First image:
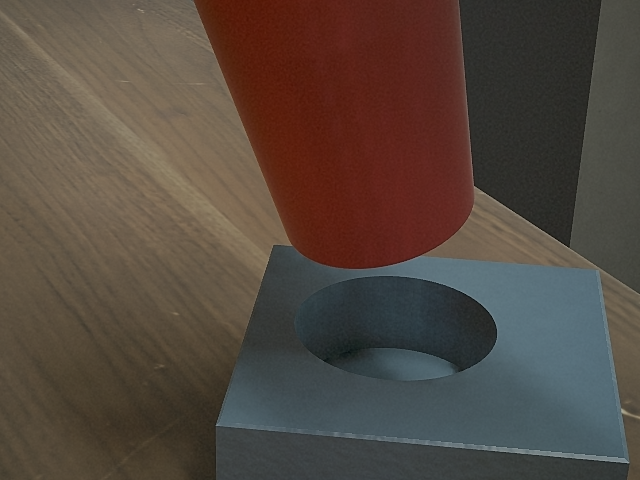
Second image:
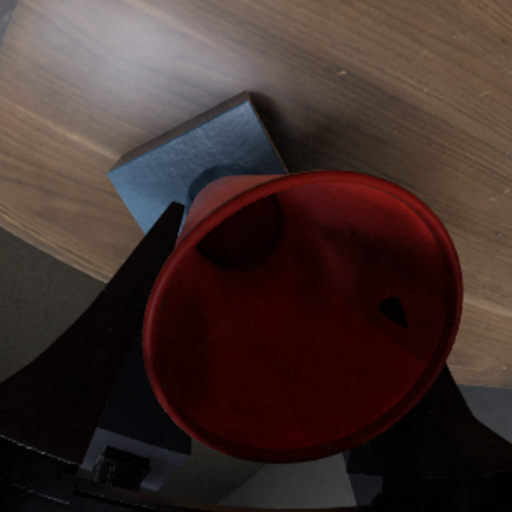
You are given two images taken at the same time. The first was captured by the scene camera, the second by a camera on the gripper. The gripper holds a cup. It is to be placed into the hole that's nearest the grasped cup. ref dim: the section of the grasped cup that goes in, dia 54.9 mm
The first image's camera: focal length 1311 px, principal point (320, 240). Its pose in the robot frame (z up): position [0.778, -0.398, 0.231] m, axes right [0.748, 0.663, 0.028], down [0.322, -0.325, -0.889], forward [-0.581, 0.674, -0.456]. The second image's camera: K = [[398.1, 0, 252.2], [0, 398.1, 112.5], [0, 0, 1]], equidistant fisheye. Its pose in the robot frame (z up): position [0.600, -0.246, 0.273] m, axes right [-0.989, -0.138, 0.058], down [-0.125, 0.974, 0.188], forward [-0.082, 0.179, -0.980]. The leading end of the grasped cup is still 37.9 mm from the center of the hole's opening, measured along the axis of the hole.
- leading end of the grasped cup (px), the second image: (235, 222)
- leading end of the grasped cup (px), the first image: (379, 210)
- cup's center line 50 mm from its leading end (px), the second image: (251, 245)
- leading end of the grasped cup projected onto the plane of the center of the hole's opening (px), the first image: (372, 332)
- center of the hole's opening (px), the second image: (230, 206)
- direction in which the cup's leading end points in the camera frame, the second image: [-0.17, 0.07, 0.98]
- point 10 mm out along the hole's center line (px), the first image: (397, 293)
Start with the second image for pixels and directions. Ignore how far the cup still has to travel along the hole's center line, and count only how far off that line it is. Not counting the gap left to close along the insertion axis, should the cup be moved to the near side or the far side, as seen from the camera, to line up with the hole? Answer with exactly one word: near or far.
far
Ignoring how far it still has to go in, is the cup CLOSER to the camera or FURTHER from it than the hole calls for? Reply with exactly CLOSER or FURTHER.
CLOSER
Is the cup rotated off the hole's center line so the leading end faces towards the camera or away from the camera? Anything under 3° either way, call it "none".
away
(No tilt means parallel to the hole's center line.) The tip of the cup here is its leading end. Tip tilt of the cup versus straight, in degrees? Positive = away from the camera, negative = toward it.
+15.0°
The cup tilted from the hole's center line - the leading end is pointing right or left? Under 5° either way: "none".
left
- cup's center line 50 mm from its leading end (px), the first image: (340, 45)
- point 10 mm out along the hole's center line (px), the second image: (230, 212)
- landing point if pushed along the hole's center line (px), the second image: (234, 195)
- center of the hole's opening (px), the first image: (395, 324)
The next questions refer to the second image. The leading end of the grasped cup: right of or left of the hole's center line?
right
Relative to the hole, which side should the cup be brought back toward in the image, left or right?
Left
